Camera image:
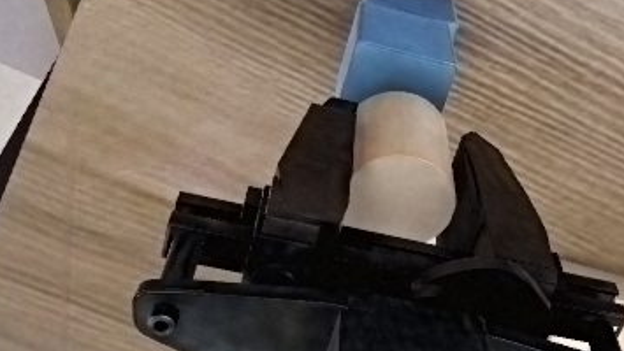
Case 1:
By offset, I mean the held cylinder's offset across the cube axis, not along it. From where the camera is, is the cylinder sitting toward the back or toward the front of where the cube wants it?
back

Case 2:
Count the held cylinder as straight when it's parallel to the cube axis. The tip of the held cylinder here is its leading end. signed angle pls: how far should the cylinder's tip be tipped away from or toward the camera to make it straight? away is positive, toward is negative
+2°
